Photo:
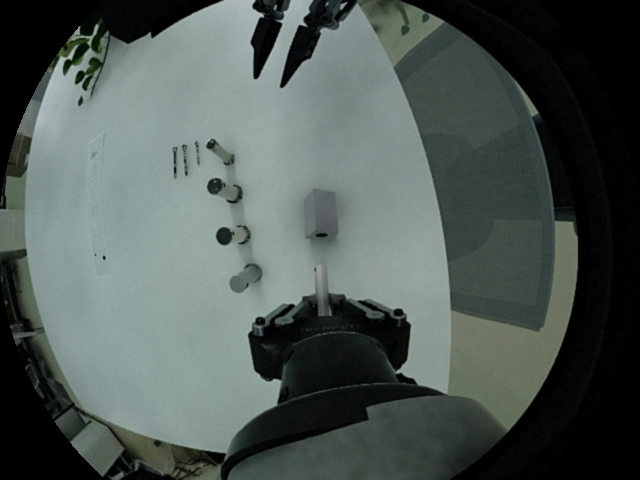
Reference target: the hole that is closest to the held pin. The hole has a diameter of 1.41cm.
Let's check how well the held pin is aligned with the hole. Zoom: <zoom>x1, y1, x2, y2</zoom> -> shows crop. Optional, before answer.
<zoom>250, 230, 360, 340</zoom>
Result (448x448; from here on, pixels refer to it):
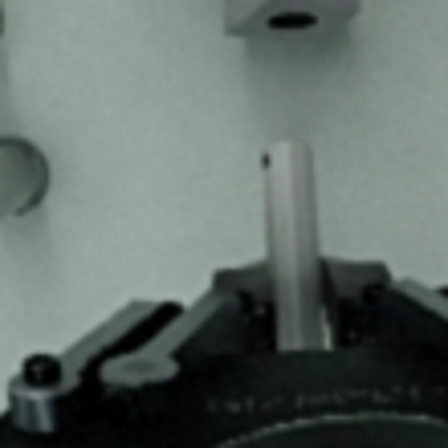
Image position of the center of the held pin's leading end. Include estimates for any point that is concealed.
(287, 149)
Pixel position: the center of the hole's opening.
(292, 21)
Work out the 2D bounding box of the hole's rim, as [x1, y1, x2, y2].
[266, 12, 318, 29]
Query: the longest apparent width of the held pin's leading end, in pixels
51
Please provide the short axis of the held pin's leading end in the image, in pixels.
18
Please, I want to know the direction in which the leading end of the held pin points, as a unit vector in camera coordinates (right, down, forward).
[-0.05, -0.88, 0.47]
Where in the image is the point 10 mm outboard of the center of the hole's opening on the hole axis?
(293, 56)
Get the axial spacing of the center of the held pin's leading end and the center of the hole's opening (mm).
34.2
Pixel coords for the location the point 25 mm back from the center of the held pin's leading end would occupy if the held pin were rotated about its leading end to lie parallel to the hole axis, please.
(291, 243)
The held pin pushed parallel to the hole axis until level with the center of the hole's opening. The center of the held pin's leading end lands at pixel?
(281, 27)
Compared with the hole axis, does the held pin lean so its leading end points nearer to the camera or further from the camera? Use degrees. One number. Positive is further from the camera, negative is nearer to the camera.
11
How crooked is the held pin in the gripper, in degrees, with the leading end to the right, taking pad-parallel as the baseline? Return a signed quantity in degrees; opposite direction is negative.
0
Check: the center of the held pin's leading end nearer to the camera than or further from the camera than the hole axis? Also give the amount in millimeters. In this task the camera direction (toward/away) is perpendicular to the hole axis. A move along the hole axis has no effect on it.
Hard to tell from this view: somewhere between 7.0 mm nearer and 8.0 mm further. A closer look or another angle would help.
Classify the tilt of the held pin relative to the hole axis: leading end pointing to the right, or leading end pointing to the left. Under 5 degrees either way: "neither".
neither
